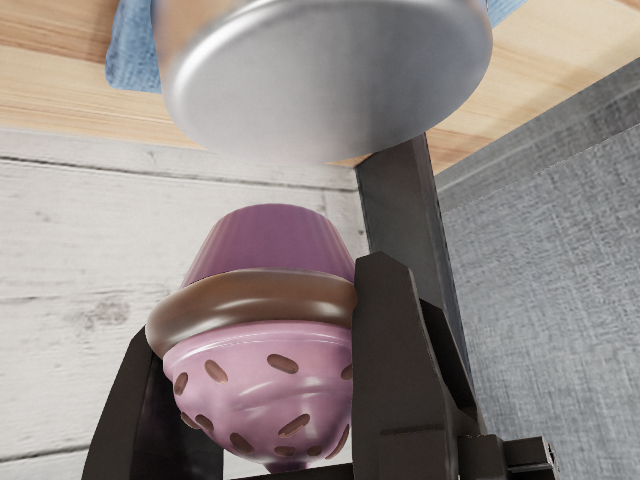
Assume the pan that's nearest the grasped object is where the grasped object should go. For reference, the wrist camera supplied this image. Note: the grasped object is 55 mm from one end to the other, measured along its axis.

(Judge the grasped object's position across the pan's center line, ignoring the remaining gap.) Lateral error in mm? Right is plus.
-19.9 mm

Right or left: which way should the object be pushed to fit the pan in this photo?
It should be pushed to the right.

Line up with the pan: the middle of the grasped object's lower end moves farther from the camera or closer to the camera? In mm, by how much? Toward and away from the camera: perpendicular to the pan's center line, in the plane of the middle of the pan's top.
10.9 mm farther

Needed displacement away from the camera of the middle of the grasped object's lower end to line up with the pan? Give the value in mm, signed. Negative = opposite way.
10.9

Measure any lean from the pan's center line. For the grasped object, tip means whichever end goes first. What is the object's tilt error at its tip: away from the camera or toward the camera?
The tip is off by 14° away from the camera.

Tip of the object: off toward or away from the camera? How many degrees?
Away, 14°

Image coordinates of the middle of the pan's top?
(332, 104)

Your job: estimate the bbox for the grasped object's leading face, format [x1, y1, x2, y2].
[209, 198, 338, 263]

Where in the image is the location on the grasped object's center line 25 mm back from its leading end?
(273, 334)

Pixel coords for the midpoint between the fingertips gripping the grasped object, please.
(282, 303)

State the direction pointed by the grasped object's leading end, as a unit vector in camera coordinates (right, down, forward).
[-0.03, -0.87, 0.49]

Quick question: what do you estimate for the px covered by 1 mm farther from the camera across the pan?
1.8

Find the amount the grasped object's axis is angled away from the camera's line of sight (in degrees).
60

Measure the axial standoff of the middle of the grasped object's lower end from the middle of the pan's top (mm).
38.0

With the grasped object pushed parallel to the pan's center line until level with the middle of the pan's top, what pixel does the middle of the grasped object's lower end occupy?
(255, 94)

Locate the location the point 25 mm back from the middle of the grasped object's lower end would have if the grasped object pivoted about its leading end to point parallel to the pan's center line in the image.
(288, 338)
